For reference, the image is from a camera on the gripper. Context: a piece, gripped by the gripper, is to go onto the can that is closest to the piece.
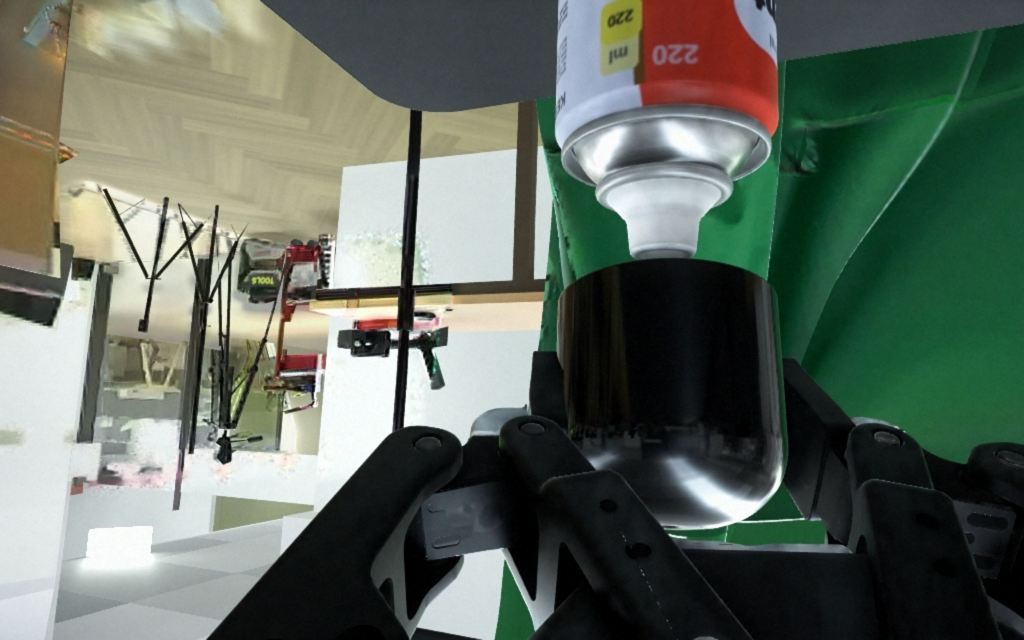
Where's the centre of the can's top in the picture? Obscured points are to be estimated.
(662, 255)

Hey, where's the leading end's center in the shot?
(663, 307)

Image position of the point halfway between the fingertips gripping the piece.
(655, 382)

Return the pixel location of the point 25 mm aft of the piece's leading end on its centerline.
(666, 403)

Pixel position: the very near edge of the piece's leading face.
(663, 257)

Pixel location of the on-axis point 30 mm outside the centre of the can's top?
(662, 381)

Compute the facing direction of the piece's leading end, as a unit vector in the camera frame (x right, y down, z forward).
[0.07, -0.92, 0.39]

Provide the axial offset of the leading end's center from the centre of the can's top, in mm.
10.9

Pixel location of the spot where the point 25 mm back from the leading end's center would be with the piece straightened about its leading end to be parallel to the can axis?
(664, 407)

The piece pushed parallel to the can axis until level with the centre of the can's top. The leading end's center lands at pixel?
(663, 265)

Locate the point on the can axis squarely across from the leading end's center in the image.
(662, 300)

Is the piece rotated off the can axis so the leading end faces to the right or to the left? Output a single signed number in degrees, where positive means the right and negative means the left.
-1

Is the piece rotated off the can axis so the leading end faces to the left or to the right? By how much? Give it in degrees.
1 degree left

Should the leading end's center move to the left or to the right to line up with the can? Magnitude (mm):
0.3 mm left

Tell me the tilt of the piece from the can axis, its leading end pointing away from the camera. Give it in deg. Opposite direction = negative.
15

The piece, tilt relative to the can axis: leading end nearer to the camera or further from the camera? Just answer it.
Further

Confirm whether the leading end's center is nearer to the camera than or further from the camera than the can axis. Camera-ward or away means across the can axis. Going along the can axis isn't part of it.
Further

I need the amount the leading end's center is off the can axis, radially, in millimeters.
10.3
